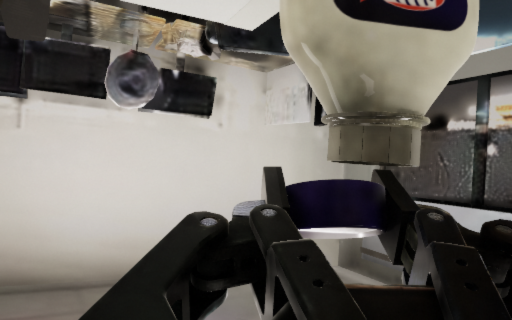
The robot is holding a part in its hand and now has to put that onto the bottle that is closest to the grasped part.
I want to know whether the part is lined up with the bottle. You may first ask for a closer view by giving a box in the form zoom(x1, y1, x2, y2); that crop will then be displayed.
zoom(200, 20, 500, 320)
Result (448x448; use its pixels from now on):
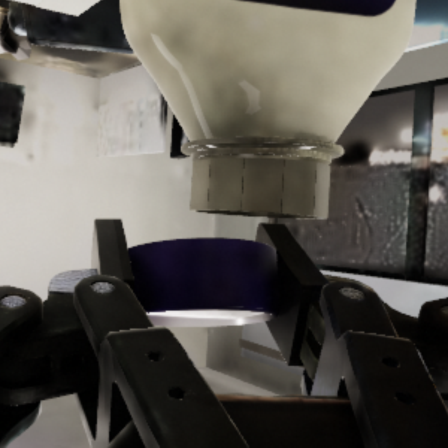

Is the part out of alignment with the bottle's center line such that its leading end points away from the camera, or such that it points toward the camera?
Away

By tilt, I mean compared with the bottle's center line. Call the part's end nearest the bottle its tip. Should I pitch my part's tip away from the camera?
No.

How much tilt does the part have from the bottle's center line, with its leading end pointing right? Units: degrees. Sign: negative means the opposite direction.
-6

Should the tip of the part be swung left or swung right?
It should be swung right.

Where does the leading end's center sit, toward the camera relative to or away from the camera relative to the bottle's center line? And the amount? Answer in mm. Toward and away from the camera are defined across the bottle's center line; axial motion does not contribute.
Hard to tell from this view: probably between 28.0 mm toward and 0.0 mm. A closer look or another angle would help.

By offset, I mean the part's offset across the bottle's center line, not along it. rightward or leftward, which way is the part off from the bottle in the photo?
leftward

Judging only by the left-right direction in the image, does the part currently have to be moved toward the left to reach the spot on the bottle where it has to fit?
No
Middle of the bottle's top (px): (256, 214)
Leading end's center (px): (194, 254)
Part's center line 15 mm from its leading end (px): (196, 311)
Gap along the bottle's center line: 11.5 mm
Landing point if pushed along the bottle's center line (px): (197, 210)
